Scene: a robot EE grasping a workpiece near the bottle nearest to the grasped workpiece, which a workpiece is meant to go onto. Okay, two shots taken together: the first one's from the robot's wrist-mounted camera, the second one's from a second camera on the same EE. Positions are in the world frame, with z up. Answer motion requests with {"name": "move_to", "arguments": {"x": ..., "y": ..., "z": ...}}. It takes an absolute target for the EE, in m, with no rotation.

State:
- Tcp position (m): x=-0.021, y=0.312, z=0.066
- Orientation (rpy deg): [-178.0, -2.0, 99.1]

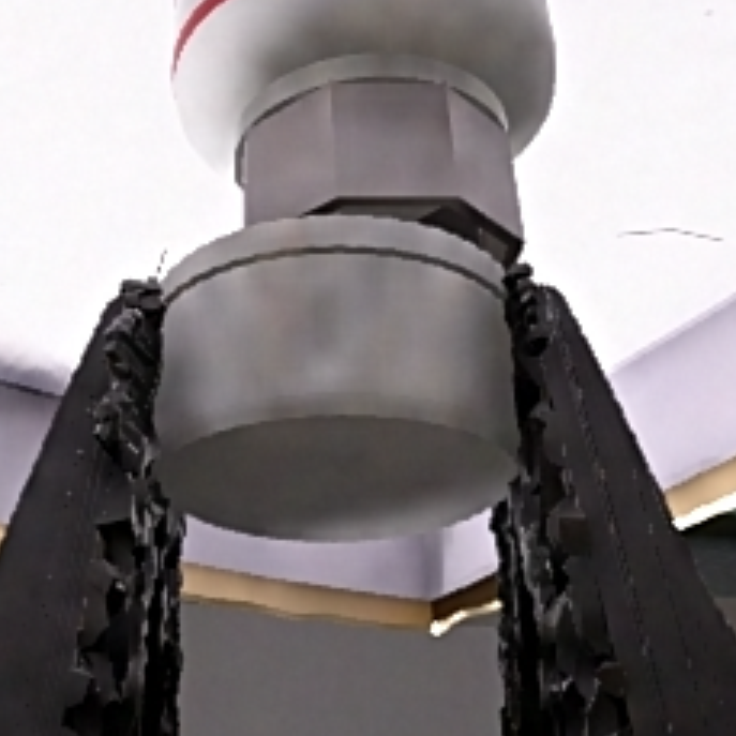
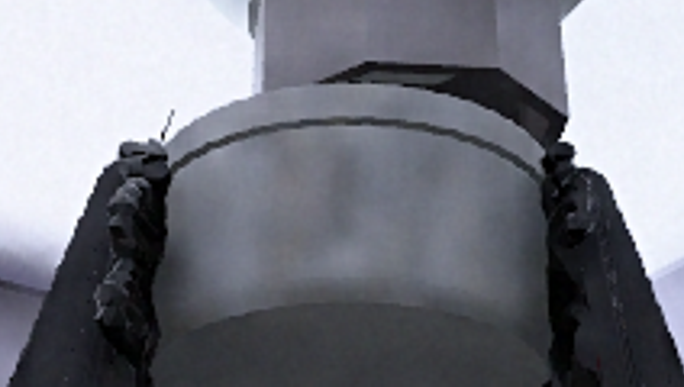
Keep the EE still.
{"name": "move_to", "arguments": {"x": -0.021, "y": 0.312, "z": 0.066}}

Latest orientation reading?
[-178.0, -2.0, 99.1]
